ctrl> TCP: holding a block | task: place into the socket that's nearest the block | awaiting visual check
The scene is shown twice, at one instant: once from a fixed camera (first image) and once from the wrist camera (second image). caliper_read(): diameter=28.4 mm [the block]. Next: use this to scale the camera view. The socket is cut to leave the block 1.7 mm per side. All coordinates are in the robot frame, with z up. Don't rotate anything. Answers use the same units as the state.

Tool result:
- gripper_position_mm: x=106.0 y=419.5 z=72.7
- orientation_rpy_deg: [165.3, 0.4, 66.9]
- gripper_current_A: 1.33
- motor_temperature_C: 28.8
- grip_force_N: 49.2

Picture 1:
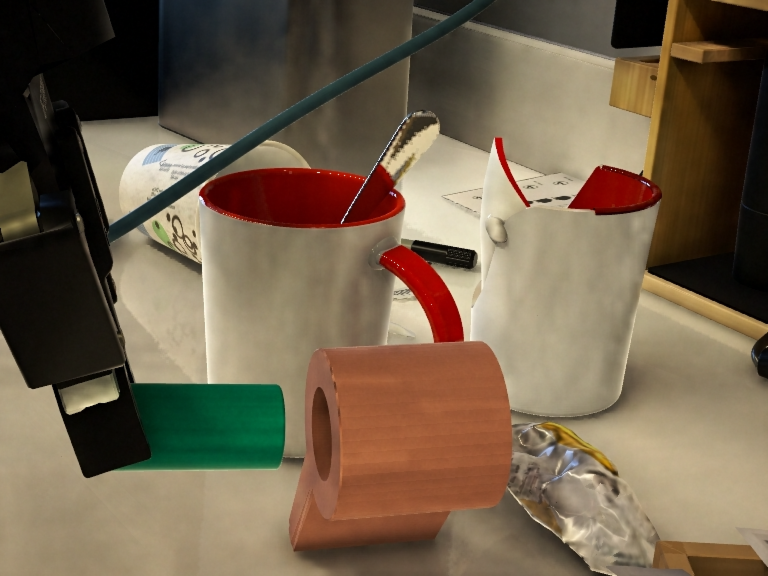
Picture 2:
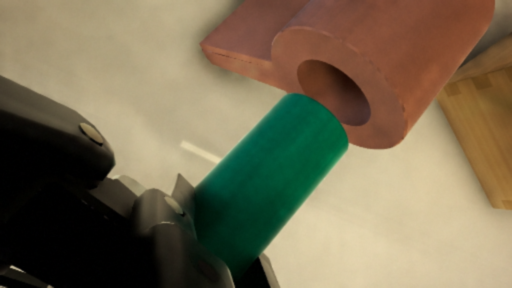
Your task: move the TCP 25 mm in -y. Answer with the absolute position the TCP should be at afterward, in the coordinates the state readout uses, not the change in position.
x=106.0 y=394.5 z=72.7
